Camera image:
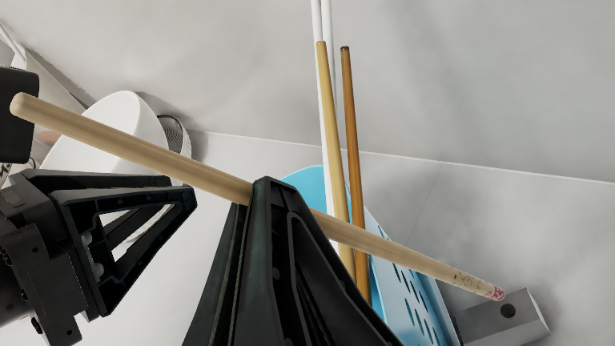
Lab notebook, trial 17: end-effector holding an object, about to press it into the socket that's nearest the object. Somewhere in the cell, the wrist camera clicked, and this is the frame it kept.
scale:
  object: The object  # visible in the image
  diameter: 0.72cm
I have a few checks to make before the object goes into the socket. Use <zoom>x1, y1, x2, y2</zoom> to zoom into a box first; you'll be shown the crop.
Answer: <zoom>460, 240, 560, 340</zoom>
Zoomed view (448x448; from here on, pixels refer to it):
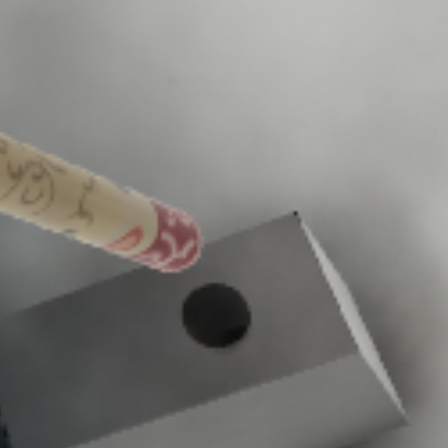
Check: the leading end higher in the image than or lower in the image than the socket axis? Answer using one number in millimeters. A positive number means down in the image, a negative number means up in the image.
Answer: 1.9
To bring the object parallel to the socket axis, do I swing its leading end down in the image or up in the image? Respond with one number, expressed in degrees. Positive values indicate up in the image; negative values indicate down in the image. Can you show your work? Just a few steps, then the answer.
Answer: Leading end at (174, 242)
30 mm back along its center line: (77, 203)
If it were straight, that would be at (97, 143)
The difference has a component of 50.5 px down in the image
At about 8.62 px/mm, that's 50.5 / 8.62 = 5.9 mm
Its tail end leans asin(5.9 / 30) = 11° that way, so its leading end points up in the image
=> -11
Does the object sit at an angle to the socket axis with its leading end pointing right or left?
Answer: right
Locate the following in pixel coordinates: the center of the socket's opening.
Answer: (215, 315)
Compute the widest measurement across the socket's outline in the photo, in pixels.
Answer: 70 px
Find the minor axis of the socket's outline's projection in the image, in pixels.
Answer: 64 px
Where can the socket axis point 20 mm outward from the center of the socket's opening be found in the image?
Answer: (172, 260)
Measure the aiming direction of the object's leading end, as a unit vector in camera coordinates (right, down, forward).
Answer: [0.63, 0.31, 0.71]
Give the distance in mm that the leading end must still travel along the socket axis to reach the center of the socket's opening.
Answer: 29.7 mm
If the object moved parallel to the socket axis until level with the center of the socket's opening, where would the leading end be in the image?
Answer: (239, 325)
